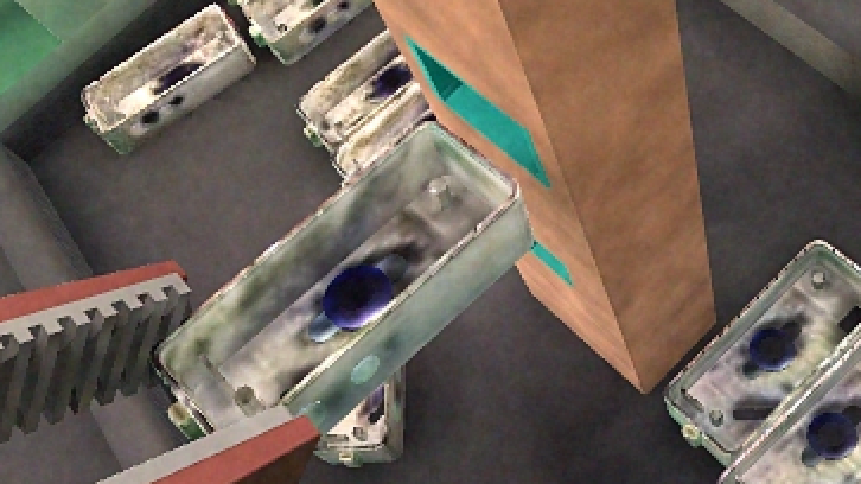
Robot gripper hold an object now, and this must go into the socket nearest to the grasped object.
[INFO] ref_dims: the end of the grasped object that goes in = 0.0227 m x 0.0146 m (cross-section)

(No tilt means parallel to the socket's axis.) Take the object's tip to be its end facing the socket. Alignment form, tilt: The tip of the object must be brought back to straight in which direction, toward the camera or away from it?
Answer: The tip must be brought back 7.1° toward the camera.
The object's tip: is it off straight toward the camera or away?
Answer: Away, by 7.1°.
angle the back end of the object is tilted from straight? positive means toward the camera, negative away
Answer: +7.1°
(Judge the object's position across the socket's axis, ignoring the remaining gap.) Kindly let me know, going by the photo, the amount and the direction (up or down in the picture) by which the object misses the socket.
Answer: Down, 8 mm
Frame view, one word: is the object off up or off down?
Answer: down
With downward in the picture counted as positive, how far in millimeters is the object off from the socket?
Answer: +8 mm
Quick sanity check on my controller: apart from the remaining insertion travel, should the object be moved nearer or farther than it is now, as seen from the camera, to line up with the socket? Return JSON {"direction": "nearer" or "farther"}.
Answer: {"direction": "farther"}
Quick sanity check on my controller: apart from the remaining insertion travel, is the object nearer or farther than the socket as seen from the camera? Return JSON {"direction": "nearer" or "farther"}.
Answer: {"direction": "nearer"}
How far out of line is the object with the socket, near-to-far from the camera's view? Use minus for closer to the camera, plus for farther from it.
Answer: -10 mm
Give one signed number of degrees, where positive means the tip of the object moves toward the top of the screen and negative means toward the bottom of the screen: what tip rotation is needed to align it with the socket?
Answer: 3.4
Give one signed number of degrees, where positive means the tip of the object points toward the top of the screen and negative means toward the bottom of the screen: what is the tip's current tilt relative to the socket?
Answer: -3.4
